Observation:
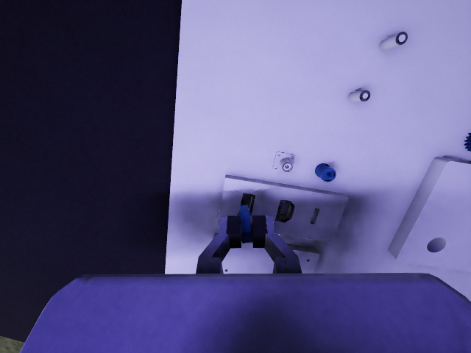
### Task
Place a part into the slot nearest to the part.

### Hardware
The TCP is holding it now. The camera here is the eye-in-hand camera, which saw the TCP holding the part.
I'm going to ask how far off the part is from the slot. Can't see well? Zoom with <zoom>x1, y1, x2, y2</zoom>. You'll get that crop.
<zoom>210, 160, 310, 260</zoom>
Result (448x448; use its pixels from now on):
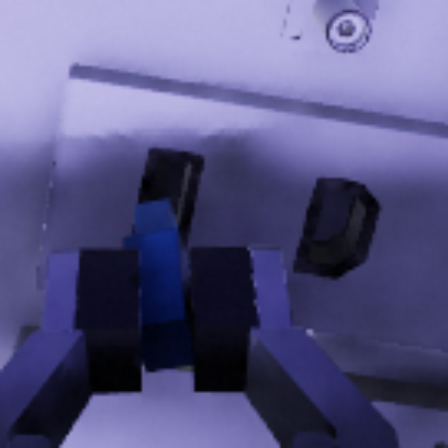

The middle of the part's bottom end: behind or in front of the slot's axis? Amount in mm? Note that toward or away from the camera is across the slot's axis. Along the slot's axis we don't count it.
In front, 4.1 mm

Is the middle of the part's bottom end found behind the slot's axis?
No

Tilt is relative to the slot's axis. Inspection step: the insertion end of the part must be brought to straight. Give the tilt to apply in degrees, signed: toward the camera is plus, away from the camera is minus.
-6.9°

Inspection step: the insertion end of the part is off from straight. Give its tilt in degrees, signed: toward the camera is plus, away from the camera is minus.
6.9°

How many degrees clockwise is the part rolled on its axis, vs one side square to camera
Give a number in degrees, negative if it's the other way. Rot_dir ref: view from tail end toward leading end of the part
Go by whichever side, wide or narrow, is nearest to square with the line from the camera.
-12.9

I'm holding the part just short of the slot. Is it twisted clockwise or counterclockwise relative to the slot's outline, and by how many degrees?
Counterclockwise, 24.2 degrees.

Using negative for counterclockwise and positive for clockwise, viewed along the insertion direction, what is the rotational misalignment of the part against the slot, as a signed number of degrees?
-24.2°

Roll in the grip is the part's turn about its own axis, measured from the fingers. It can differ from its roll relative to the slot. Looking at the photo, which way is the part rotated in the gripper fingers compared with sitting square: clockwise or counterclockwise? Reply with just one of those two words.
counterclockwise

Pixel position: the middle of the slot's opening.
(166, 202)

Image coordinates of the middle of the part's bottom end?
(164, 242)

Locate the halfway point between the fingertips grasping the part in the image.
(164, 263)

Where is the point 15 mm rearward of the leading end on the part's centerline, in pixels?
(164, 296)

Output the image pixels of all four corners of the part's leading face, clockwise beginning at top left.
(134, 205), (169, 198), (192, 278), (159, 284)

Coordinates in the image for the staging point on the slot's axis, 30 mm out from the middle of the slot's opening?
(171, 279)

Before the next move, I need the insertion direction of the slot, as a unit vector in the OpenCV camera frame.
[0.02, -0.34, 0.94]

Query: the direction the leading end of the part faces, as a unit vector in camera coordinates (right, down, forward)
[0.04, -0.45, 0.89]

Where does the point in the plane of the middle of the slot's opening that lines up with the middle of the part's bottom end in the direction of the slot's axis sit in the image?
(160, 184)

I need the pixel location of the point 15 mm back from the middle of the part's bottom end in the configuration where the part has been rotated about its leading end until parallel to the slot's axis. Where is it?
(166, 287)
